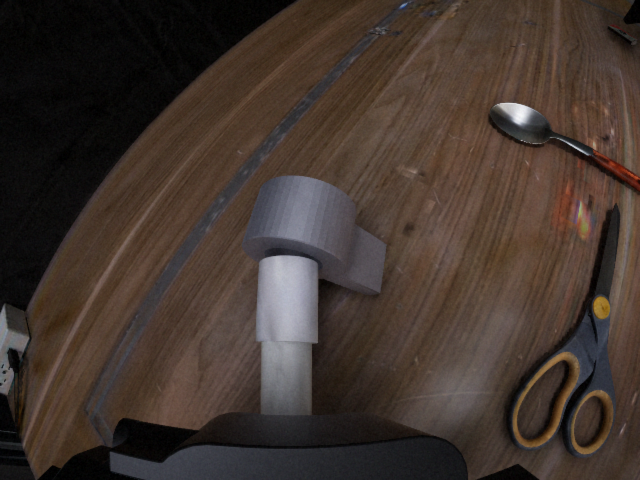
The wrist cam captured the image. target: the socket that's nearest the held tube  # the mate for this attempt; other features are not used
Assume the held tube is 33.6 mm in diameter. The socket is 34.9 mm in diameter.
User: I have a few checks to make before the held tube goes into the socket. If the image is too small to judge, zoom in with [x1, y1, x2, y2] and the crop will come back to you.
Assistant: [140, 200, 370, 430]
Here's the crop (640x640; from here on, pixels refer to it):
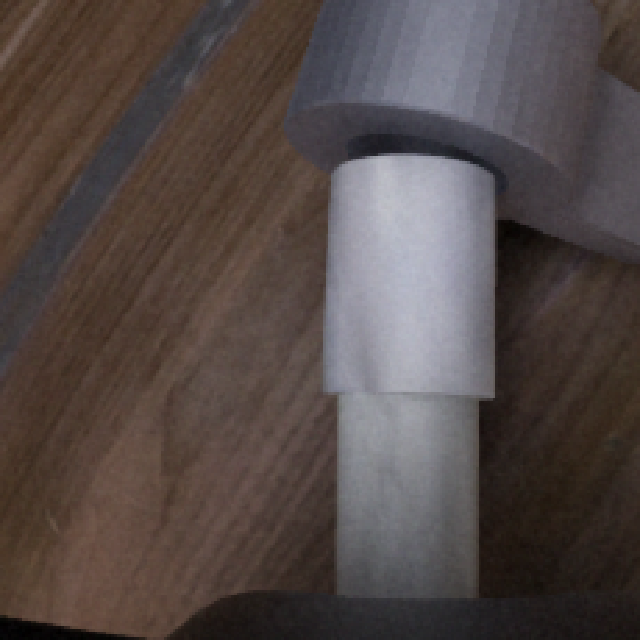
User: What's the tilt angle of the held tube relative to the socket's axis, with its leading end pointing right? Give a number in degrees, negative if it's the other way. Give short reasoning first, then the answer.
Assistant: Leading end at (413, 179)
50 mm back along its center line: (407, 427)
If it were straight, that would be at (355, 420)
The difference has a component of 52.7 px right
At about 5.23 px/mm, that's 52.7 / 5.23 = 10.1 mm
Its rear end leans asin(10.1 / 50) = 12° that way, so its leading end points left
So: -12
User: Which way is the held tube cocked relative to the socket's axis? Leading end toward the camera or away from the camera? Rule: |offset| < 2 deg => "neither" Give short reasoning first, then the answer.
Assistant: If it were straight, the held tube would be seen about 73° from end-on
It's seen about 73° from end-on
Its rear end leans 73 - 73 = 0°
So: neither
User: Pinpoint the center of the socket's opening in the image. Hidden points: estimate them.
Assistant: (426, 168)
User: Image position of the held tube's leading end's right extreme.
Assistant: (494, 183)
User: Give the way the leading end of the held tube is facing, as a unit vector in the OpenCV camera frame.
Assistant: [0.00, -0.93, 0.37]
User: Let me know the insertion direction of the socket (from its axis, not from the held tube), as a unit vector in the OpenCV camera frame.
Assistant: [0.20, -0.90, 0.39]
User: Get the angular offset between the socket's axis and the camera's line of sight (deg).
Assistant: 72
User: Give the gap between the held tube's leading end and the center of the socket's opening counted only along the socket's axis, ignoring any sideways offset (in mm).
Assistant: 3.5
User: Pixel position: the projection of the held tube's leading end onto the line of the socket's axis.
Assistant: (422, 184)
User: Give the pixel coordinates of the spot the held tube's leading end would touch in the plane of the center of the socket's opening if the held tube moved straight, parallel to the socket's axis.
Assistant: (417, 163)
